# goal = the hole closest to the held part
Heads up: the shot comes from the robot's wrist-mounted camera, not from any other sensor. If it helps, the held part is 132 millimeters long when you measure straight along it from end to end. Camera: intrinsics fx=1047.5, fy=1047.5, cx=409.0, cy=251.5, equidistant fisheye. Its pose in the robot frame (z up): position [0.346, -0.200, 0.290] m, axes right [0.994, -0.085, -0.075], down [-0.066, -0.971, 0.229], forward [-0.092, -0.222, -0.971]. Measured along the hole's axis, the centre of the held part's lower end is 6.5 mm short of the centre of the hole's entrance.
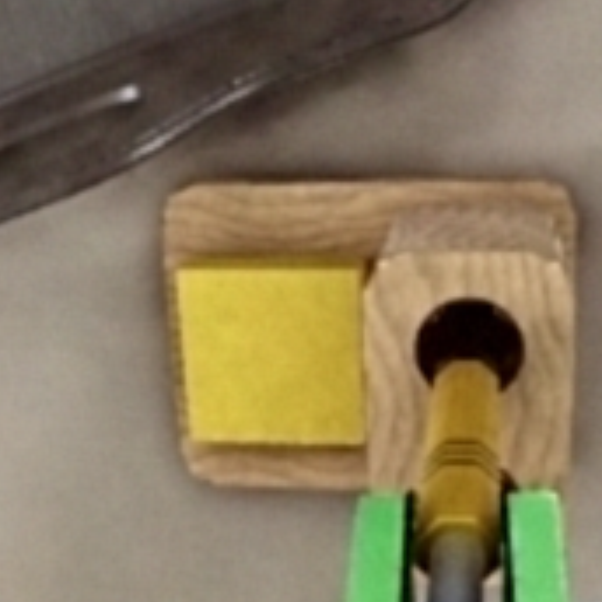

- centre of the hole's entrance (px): (469, 350)
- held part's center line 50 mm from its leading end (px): (461, 480)
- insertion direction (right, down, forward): [0.07, -0.23, 0.97]
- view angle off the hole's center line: 18.6°
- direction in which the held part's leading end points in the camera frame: [0.07, -0.24, 0.97]
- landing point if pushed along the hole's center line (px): (468, 366)
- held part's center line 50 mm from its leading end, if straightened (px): (460, 476)
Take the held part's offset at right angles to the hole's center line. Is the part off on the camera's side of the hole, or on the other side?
the other side
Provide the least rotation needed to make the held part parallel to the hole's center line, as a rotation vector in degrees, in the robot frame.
[-1, 0, 0]
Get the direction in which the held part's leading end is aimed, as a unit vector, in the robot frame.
[0.00, 0.02, -1.00]
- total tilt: 0.9°
